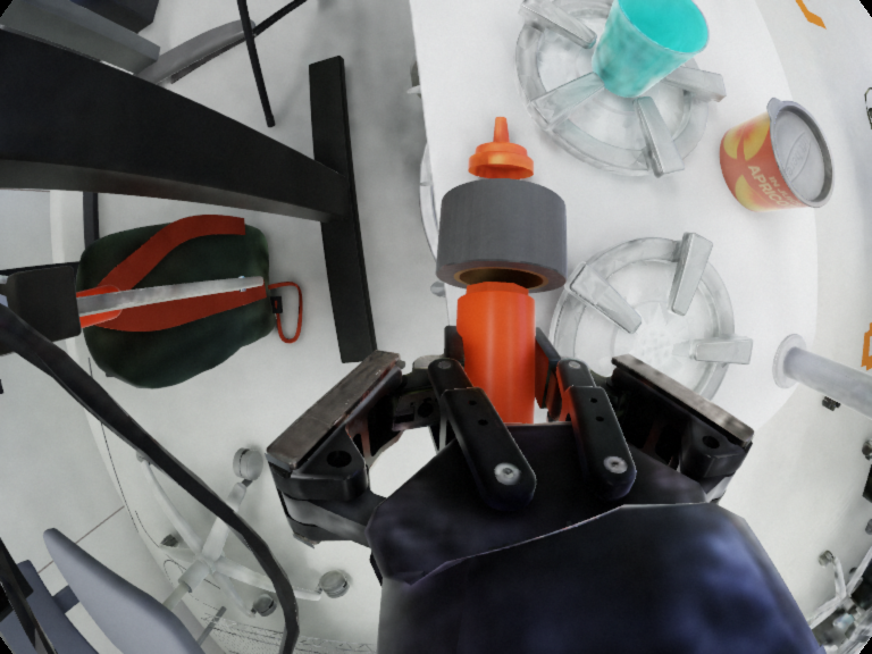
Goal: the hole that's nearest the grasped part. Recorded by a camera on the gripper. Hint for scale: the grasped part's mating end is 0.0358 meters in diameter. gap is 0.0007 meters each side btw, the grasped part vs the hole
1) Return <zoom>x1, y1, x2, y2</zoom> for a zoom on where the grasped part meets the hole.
<zoom>420, 230, 610, 420</zoom>
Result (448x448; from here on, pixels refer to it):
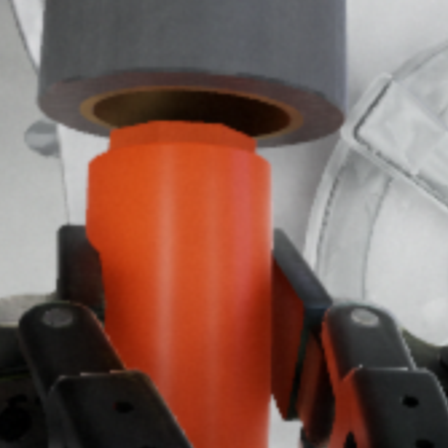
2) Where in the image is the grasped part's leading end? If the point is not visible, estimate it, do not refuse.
[180, 143]
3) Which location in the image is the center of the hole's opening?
[191, 117]
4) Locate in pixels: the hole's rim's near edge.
[193, 90]
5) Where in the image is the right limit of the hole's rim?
[290, 123]
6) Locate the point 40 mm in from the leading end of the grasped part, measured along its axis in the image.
[173, 351]
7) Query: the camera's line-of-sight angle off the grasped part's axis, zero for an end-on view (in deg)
74°
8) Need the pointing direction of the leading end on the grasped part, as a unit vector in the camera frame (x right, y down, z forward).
[0.06, -0.98, 0.18]
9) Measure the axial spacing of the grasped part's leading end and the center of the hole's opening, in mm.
3 mm
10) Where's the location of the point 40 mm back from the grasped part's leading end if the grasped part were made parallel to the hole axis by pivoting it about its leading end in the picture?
[167, 351]
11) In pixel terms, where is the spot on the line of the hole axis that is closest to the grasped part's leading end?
[190, 135]
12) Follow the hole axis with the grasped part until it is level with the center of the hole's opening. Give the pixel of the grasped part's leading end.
[180, 125]
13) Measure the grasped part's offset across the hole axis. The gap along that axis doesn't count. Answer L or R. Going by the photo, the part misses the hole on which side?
L
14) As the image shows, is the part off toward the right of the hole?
No
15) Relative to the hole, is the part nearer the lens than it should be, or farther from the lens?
Farther
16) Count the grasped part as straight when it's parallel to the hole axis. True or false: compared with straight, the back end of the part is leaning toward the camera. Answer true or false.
true
